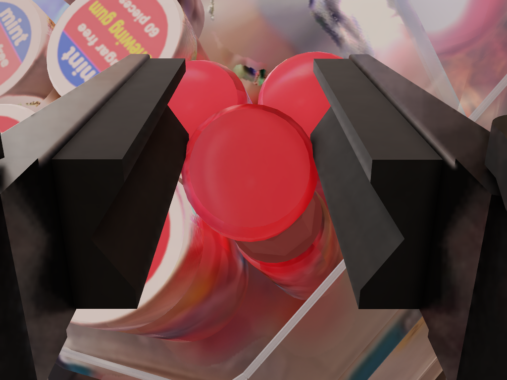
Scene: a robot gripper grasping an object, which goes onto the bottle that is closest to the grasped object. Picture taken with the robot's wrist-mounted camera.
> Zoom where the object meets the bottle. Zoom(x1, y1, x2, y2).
zoom(140, 80, 340, 280)
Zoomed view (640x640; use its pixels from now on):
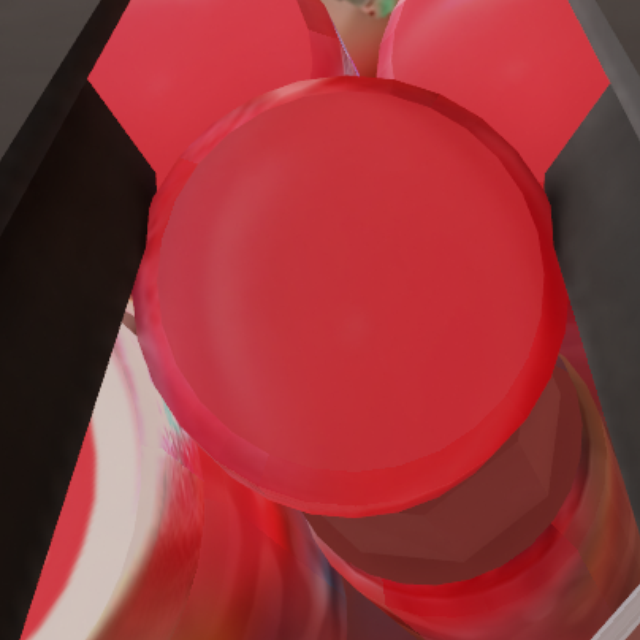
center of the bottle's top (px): [387, 373]
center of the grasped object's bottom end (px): [350, 325]
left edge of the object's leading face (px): [158, 333]
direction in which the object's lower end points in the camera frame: [-0.01, 0.14, 0.99]
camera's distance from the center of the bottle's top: 13.8 cm
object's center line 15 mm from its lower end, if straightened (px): [298, 252]
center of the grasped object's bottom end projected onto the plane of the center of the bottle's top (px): [371, 354]
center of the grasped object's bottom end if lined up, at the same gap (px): [367, 345]

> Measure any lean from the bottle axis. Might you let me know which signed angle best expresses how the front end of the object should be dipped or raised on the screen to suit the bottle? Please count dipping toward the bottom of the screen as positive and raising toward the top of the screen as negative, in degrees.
+11°

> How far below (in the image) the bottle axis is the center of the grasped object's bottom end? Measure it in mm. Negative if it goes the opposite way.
-1.7

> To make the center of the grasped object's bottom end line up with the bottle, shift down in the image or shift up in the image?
down

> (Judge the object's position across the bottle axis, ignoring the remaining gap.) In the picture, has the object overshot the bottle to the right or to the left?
It has overshot to the left.

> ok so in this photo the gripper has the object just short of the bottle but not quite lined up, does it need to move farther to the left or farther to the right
farther to the right

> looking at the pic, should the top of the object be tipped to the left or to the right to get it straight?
left

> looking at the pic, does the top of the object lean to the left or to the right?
right
